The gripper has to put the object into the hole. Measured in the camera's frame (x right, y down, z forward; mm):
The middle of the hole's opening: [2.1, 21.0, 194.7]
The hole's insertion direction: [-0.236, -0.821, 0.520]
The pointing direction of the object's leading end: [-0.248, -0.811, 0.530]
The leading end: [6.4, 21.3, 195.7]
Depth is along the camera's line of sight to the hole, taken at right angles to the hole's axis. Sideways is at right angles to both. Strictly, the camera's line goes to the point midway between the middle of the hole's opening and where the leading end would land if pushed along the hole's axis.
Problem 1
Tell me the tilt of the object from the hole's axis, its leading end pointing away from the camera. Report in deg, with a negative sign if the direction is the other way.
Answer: 0.7
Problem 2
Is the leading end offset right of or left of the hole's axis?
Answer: Right
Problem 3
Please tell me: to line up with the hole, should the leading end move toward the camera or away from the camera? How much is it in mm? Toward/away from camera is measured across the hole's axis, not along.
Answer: Toward, 1.6 mm
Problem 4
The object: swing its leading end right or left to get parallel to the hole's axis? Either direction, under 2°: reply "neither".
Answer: neither
